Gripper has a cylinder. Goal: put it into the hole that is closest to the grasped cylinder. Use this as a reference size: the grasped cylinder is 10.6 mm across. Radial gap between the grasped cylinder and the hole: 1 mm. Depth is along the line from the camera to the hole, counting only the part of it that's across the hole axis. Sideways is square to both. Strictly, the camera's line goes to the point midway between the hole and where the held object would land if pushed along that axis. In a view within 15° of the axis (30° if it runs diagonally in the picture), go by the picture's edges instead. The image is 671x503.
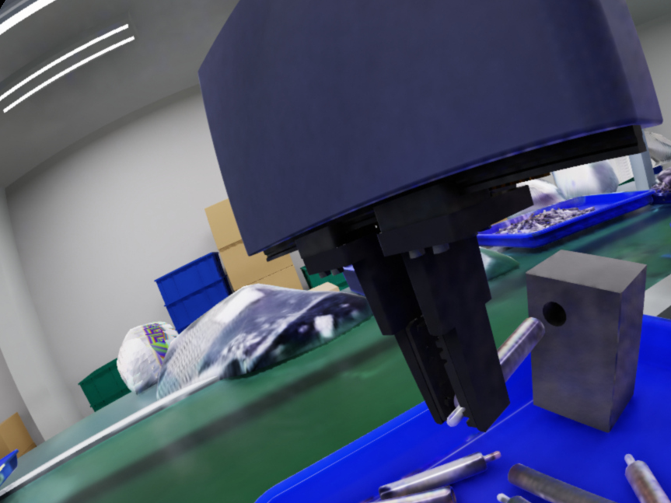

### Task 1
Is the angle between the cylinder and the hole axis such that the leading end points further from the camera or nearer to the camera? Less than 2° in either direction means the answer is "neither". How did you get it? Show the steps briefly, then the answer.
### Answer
If it were straight, the cylinder would be seen about 44° from end-on
It's seen about 40° from end-on
Its back end leans 44 - 40 = 4° nearer to the camera, so its leading end points further from the camera
Answer: Further

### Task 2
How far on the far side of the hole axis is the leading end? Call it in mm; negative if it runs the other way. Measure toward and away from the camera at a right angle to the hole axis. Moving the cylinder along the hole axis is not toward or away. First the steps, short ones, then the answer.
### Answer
Leading end at (534, 327), hole at (554, 314)
Gap along the axis ≈ 14.2 mm
Pushed straight in, it lands at (550, 313)
Its miss has a component of 2.6 px further from the camera
Scale that way ≈ 1.62 px/mm
Offset = 2.6 / 1.62 = 1.6 mm
Answer: +1.6

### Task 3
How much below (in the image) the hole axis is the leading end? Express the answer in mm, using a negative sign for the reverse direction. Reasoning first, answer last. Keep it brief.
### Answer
Leading end at (534, 327), hole at (554, 314)
Gap along the axis ≈ 14.2 mm
Pushed straight in, it lands at (550, 313)
Its miss has a component of 2.9 px toward the top of the picture
Scale that way ≈ 2.15 px/mm
Offset = 2.9 / 2.15 = 1.3 mm
Answer: -1.3

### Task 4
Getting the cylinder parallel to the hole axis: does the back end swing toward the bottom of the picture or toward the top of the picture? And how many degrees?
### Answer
Up, 6°

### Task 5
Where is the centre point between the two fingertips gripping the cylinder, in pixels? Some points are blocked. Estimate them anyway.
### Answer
(471, 412)

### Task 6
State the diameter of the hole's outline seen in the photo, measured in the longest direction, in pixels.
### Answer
28 px

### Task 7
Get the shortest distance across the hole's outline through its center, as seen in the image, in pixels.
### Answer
21 px

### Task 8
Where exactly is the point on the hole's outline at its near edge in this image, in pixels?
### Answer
(562, 307)

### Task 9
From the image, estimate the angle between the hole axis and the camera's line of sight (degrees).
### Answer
41°

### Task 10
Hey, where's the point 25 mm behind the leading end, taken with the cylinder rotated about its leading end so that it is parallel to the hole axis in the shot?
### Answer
(500, 355)

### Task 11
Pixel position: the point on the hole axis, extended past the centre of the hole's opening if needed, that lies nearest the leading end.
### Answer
(538, 328)

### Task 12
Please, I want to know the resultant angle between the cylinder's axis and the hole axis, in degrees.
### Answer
8°
